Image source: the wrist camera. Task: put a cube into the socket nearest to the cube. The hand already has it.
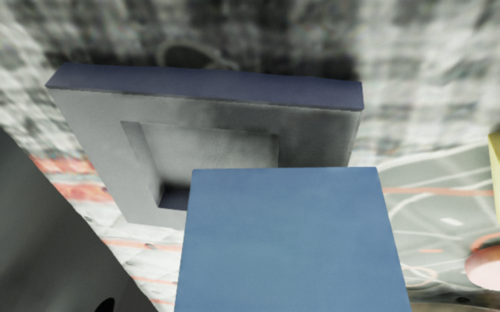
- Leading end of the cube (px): [280, 209]
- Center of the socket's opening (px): [207, 177]
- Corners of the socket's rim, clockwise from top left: [119, 120], [279, 134], [275, 221], [157, 207]
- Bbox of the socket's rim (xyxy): [119, 120, 279, 221]
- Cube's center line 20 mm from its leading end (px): [282, 260]
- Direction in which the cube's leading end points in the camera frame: [0.01, -0.81, 0.59]
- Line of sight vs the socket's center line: 55°
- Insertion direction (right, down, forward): [0.15, -0.75, 0.64]
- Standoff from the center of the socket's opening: 13 mm
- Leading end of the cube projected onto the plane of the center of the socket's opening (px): [283, 183]
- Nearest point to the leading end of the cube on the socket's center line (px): [200, 202]
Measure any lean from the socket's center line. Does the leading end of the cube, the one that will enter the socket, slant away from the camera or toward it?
toward
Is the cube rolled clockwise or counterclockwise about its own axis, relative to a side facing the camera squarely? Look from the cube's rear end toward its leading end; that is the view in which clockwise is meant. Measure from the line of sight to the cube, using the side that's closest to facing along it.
Clockwise
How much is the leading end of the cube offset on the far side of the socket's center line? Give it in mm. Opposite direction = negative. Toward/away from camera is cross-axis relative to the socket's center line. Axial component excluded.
-7
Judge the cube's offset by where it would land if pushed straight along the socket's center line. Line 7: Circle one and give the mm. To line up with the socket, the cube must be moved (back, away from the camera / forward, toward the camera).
Back, away from the camera, 7 mm
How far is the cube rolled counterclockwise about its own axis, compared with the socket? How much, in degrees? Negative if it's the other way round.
0
